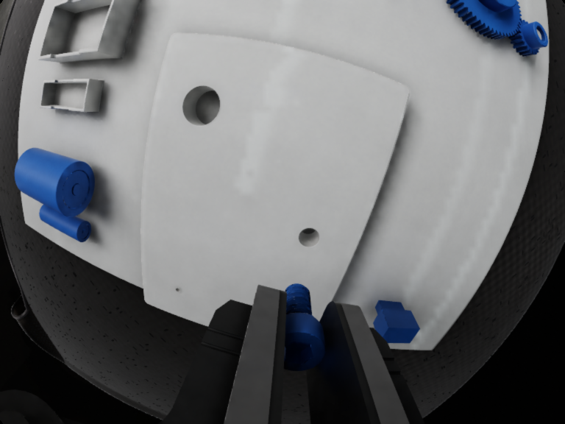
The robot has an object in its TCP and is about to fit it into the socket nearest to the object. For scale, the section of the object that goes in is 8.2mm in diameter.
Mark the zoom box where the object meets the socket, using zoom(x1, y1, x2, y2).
zoom(220, 190, 410, 380)
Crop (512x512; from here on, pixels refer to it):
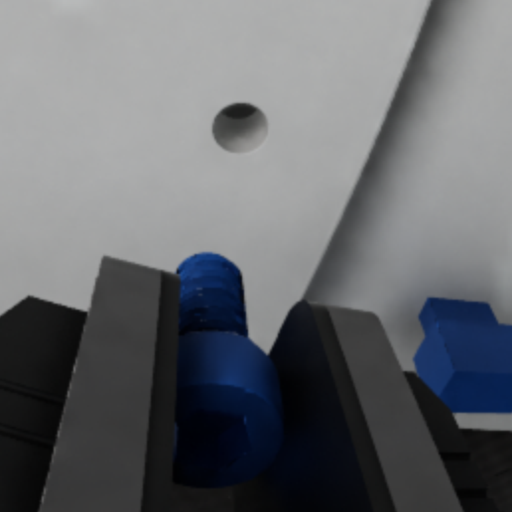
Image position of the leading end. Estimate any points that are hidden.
(208, 280)
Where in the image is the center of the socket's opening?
(240, 129)
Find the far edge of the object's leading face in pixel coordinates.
(209, 309)
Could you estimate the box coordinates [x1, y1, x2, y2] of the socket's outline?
[213, 103, 268, 153]
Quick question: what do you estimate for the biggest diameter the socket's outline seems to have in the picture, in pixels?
55
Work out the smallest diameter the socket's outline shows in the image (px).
49
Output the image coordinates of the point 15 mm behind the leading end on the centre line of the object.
(208, 352)
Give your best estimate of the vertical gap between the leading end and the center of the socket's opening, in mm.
33.7
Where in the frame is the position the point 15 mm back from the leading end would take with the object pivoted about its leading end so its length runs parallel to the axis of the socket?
(206, 370)
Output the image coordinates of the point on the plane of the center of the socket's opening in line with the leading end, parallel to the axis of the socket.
(210, 152)
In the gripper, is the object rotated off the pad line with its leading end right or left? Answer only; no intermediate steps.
right
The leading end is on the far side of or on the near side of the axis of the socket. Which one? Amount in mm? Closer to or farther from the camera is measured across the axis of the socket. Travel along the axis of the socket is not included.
4.0 mm to the far side
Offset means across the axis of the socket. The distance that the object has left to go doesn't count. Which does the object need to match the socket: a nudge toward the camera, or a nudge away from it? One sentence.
It needs a nudge toward the camera.
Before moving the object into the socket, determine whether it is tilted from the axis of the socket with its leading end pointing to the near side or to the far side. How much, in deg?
10° to the far side
